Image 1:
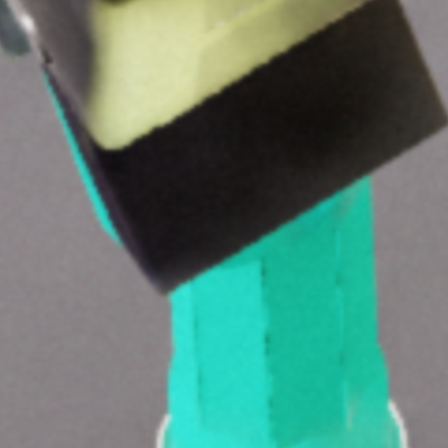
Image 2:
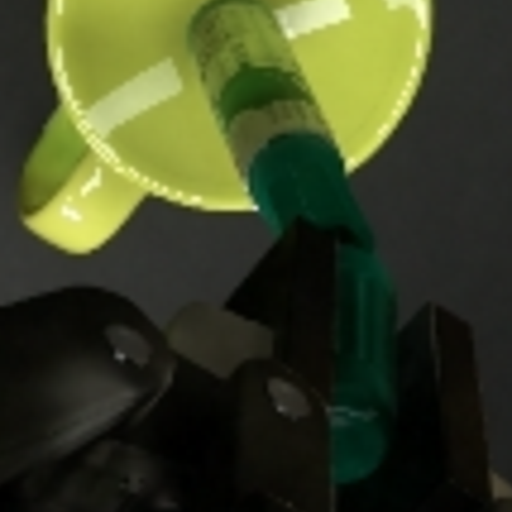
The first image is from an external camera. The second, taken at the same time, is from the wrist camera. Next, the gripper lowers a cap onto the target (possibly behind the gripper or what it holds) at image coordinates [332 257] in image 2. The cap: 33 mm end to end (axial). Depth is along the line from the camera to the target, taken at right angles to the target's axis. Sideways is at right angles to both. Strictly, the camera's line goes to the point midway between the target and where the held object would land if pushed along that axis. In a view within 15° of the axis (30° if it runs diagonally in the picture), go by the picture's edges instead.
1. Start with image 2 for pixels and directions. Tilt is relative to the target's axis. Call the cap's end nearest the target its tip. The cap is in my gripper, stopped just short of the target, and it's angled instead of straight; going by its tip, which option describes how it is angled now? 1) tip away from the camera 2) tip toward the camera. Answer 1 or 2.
2
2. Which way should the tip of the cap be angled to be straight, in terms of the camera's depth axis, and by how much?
Away from the camera, 2°
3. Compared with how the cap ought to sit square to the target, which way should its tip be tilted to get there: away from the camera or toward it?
Away from the camera
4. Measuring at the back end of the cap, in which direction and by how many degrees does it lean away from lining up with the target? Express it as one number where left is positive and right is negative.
+12°
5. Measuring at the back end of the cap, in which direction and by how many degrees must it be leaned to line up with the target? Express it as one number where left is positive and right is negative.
-12°
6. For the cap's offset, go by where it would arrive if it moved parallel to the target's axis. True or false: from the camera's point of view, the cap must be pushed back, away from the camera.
False
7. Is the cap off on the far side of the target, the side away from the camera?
Yes
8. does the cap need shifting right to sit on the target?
yes
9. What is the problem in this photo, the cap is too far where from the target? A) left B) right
A
